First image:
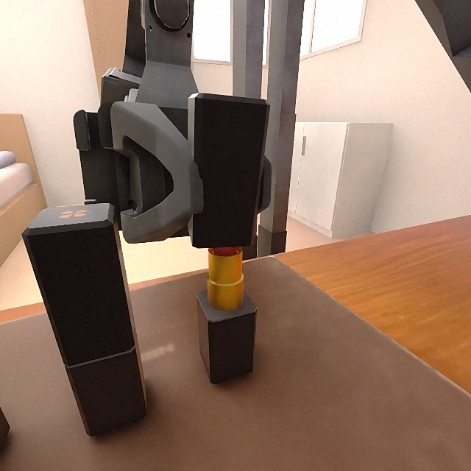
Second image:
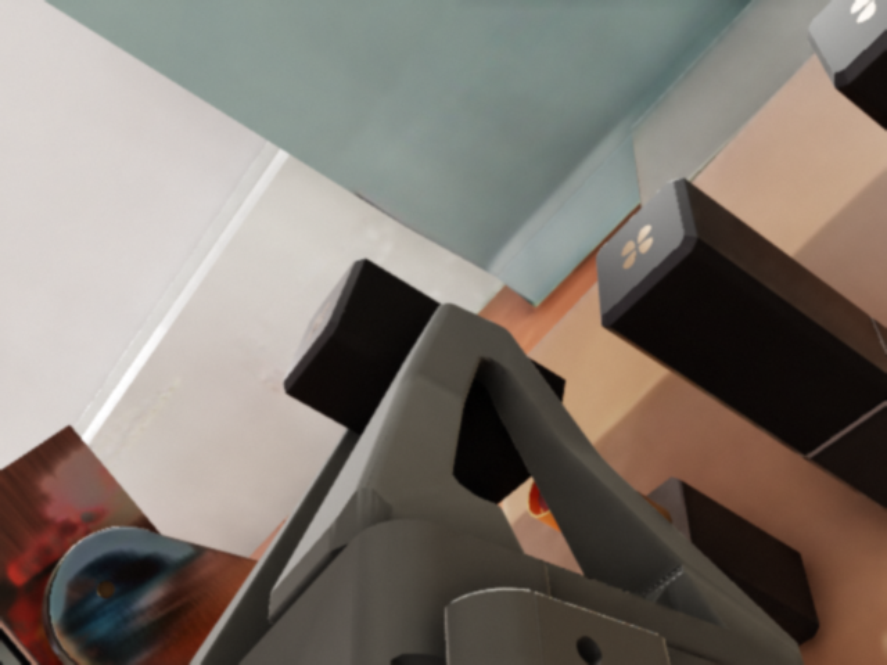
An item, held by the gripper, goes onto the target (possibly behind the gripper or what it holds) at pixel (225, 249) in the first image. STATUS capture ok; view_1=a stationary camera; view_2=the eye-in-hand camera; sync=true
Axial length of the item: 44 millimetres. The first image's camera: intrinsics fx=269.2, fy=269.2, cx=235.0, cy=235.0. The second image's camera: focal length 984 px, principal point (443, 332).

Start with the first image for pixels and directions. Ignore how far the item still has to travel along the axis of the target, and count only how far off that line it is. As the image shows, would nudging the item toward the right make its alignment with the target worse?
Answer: No

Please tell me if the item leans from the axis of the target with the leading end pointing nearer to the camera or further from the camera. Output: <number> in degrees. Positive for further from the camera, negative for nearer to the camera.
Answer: 3

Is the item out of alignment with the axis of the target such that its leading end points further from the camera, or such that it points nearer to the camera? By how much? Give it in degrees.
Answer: 3 deg further

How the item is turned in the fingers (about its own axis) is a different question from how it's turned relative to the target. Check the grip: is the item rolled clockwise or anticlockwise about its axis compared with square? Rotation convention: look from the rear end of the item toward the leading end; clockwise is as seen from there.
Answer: Clockwise

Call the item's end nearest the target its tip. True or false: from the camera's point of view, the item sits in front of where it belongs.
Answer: True

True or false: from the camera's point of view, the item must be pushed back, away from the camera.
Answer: True

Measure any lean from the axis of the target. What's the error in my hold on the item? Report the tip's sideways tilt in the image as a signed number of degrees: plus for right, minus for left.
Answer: -4°

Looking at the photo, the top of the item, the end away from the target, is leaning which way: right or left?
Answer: right
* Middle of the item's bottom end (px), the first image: (218, 233)
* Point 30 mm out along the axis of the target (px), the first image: (224, 169)
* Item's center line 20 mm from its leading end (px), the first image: (222, 178)
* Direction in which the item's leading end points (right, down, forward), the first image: [-0.08, 0.90, 0.42]
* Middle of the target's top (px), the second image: (549, 484)
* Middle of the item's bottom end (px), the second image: (526, 443)
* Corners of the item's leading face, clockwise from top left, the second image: (503, 430), (566, 373), (553, 458), (486, 513)
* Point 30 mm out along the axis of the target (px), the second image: (415, 407)
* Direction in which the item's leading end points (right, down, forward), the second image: [0.83, 0.50, 0.23]
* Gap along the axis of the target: 8 mm
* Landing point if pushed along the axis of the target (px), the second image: (561, 463)
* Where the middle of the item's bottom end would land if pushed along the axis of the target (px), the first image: (219, 253)
